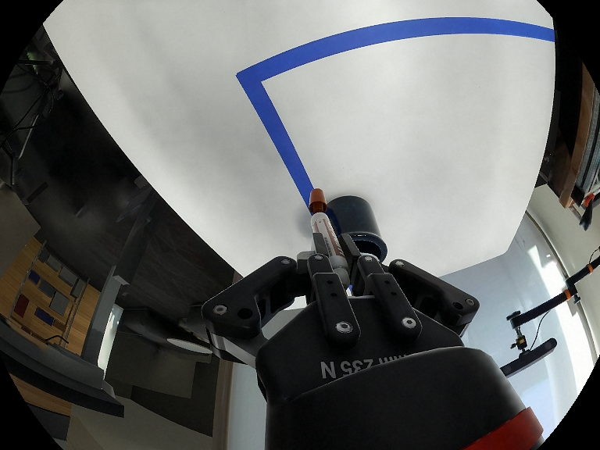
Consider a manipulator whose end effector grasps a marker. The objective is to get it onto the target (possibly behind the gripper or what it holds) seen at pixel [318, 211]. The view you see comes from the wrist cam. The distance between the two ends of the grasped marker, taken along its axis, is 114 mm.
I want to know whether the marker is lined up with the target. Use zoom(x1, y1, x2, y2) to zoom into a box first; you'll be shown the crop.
zoom(280, 180, 380, 280)
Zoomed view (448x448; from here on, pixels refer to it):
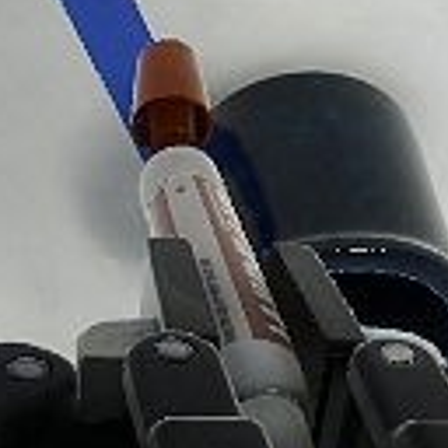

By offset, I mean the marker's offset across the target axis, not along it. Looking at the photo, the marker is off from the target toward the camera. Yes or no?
No

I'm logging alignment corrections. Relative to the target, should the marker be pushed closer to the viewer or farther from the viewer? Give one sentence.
It should be pushed closer to the viewer.
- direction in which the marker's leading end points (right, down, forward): [-0.05, -0.40, 0.92]
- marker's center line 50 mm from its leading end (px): (215, 290)

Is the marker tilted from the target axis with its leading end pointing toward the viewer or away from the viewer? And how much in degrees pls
away, 23°

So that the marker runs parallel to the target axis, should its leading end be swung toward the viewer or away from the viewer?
toward
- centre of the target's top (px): (173, 143)
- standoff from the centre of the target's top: 6 mm

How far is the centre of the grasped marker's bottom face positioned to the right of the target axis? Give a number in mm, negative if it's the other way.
1
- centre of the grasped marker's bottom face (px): (178, 183)
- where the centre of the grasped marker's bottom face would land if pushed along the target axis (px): (177, 165)
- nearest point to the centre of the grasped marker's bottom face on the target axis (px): (174, 161)
